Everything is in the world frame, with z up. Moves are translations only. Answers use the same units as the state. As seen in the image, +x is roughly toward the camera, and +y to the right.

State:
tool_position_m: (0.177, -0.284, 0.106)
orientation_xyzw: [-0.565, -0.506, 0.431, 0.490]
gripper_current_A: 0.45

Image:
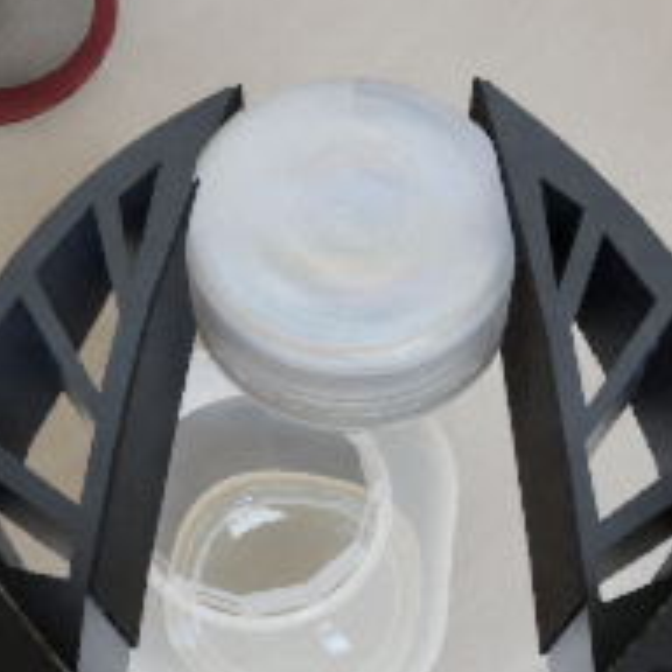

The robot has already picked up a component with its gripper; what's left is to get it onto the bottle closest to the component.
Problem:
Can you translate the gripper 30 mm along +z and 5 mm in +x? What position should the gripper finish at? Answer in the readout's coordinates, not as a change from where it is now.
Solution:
(0.182, -0.284, 0.136)
